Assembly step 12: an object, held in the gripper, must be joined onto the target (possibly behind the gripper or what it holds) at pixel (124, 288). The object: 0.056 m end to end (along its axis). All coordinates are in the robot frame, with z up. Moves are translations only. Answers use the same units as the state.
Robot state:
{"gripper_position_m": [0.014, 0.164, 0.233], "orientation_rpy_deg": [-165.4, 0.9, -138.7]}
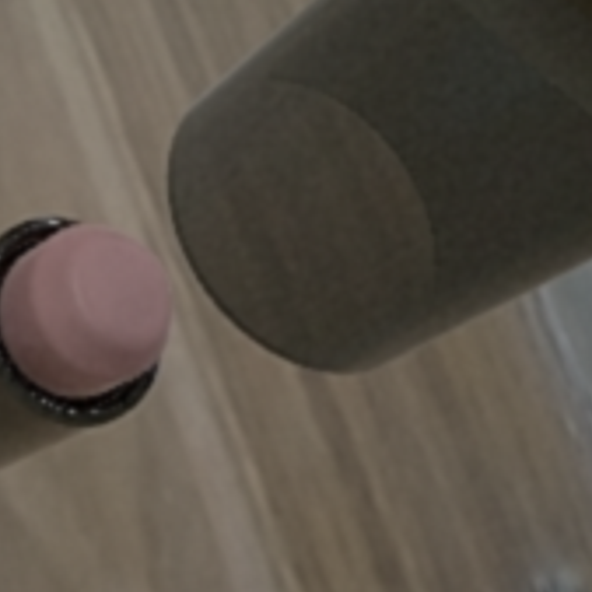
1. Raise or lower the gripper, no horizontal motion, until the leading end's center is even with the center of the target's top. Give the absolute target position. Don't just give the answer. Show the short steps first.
Now at [0.014, 0.164, 0.233]
Move by [0.000, 0.000, -0.019]
x: 0.014 + 0.000 = 0.014
y: 0.164 + 0.000 = 0.164
z: 0.233 - 0.019 = 0.214
Answer: [0.014, 0.164, 0.214]
